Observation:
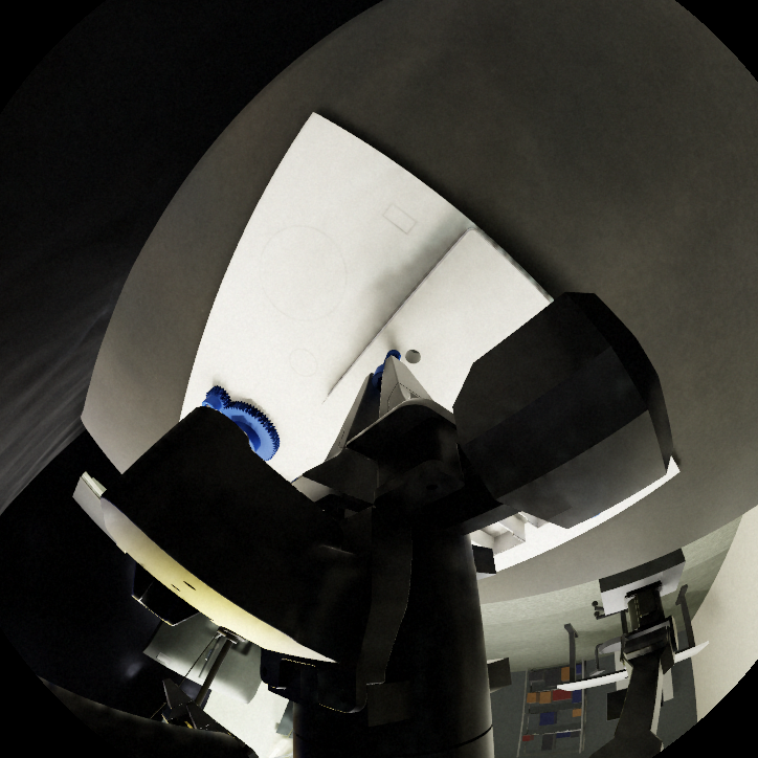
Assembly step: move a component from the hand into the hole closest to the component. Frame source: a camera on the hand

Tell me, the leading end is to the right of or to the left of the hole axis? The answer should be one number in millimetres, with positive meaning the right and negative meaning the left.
-10.2
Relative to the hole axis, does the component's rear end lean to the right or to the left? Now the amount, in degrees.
Unclear from this view: somewhere between 12° left and 25° right. I'd look again from closer, or from another side.
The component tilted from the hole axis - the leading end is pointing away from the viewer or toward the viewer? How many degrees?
Can't tell exactly from this view: probably between 16° toward and 21° away. A closer look or another angle would help.
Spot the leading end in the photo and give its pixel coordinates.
(394, 355)
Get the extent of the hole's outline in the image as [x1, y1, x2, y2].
[405, 349, 420, 363]
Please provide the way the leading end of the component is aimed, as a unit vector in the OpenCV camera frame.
[0.18, -0.51, 0.84]
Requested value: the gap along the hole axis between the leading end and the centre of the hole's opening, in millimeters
2.0 mm
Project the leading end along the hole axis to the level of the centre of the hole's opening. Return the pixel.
(394, 354)
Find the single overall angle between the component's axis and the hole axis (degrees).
3°
